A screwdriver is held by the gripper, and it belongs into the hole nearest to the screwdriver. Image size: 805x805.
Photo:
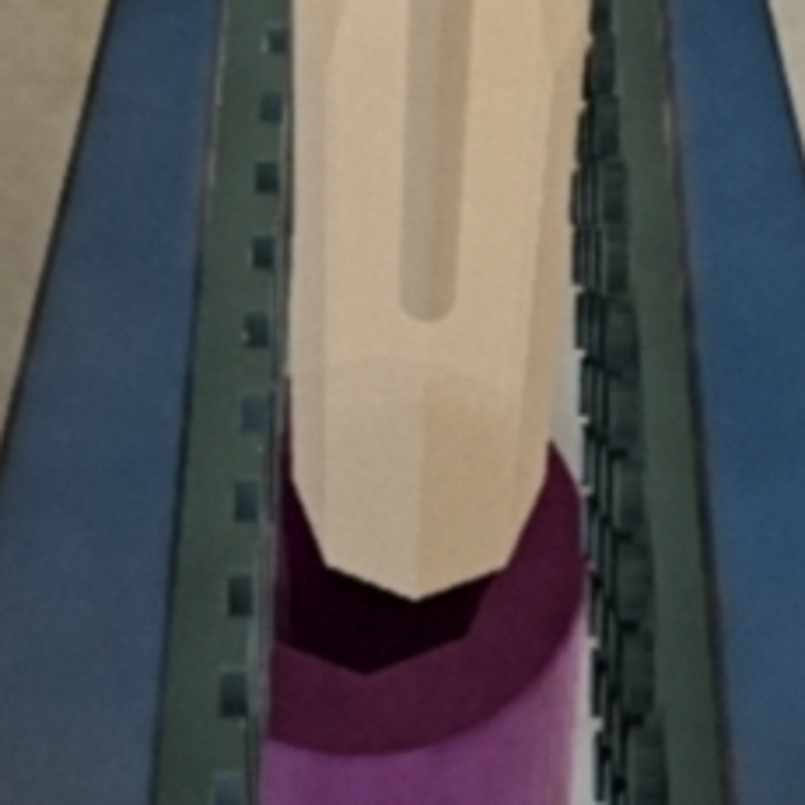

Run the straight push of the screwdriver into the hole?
Not yet. Shift the screwdriver 3.2 mm left and 0.7 mm away from the camera. Then guide it straight in.
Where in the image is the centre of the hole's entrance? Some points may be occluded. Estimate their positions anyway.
[370, 545]
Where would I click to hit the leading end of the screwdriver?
[418, 495]
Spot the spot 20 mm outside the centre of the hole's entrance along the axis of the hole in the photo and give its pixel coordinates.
[364, 380]
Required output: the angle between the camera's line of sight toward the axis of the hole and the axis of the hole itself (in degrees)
29°
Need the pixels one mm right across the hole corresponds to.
15.1
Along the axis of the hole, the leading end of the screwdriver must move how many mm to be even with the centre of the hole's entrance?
7.4 mm
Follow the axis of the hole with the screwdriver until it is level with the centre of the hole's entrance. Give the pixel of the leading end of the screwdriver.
[418, 553]
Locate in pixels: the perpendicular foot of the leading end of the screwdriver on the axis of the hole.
[368, 487]
